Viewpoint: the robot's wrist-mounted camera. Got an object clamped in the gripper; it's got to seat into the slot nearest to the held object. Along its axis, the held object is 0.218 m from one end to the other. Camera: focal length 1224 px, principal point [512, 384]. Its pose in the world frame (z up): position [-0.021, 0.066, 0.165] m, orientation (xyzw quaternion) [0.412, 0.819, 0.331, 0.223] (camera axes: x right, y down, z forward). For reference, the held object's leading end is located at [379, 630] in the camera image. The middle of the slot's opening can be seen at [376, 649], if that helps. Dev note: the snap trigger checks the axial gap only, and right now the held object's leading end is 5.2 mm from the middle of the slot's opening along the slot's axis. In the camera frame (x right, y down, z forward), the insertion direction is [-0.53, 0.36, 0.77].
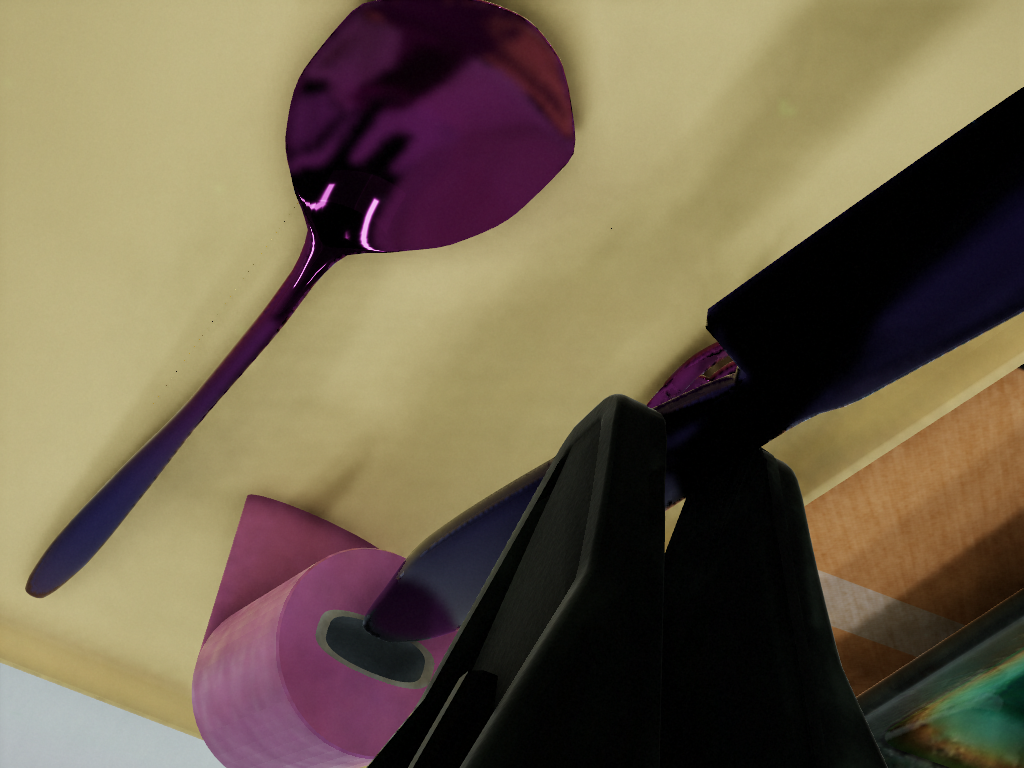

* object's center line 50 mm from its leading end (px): [512, 547]
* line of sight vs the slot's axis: 28.4°
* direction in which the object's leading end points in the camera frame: [-0.46, 0.39, 0.80]
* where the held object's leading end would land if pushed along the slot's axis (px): [366, 636]
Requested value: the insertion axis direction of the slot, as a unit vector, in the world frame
[0.98, 0.00, -0.21]
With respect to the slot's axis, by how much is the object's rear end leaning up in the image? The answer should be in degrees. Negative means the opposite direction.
3.0
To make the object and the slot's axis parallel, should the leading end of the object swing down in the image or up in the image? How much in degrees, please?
up, 3.0°
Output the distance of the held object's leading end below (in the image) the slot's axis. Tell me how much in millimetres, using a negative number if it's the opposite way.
-2.8
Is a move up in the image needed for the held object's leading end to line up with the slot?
no
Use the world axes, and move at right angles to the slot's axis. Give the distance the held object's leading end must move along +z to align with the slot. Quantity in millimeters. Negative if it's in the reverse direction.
1.4
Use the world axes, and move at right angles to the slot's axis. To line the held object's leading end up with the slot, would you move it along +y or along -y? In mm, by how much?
+y, 2.5 mm
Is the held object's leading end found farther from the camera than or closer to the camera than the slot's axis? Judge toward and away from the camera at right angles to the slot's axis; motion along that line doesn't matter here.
closer
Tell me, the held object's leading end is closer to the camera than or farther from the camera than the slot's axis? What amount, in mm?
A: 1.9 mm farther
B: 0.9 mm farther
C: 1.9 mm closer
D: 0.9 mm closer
D
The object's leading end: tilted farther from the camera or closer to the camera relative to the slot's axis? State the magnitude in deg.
farther, 3.7°
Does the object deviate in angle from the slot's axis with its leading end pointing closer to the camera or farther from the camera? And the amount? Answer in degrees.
farther, 3.7°
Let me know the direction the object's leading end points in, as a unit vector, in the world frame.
[0.97, 0.08, -0.22]
